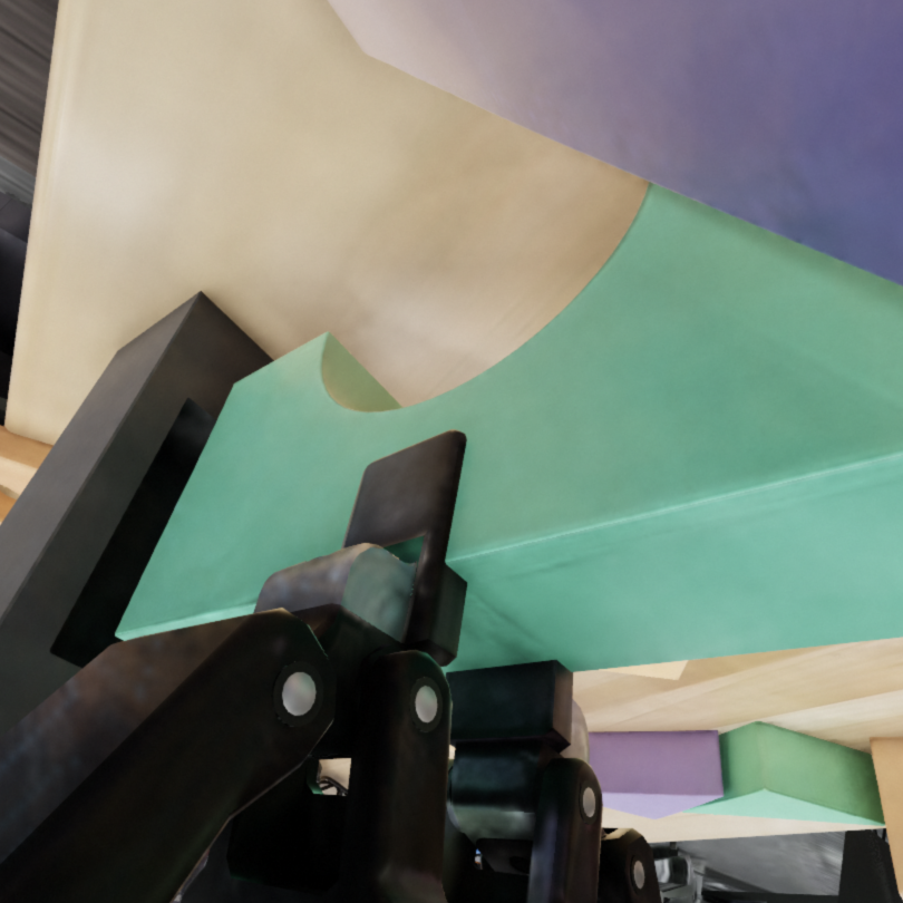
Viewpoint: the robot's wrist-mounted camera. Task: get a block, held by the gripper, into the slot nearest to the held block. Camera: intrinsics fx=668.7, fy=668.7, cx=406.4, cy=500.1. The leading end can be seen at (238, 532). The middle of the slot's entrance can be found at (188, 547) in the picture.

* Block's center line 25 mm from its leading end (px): (305, 509)
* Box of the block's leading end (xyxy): [111, 382, 324, 703]
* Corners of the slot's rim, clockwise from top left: (188, 396), (284, 476), (189, 720), (48, 652)
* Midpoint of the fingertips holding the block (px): (476, 503)
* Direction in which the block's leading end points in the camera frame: [-0.78, 0.24, 0.58]
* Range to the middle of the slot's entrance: 18.1 cm

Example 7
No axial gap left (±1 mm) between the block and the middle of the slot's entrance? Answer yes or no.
No
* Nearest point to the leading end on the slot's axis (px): (217, 537)
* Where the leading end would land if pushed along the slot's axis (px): (209, 542)
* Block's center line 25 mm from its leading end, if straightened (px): (305, 508)

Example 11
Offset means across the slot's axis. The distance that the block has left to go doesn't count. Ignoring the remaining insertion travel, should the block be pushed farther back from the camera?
No.

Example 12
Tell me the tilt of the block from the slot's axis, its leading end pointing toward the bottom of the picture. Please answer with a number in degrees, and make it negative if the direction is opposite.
0

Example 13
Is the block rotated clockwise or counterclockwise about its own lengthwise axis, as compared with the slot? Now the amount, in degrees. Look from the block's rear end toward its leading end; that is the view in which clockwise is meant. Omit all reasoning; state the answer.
1° counterclockwise
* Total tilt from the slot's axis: 0°
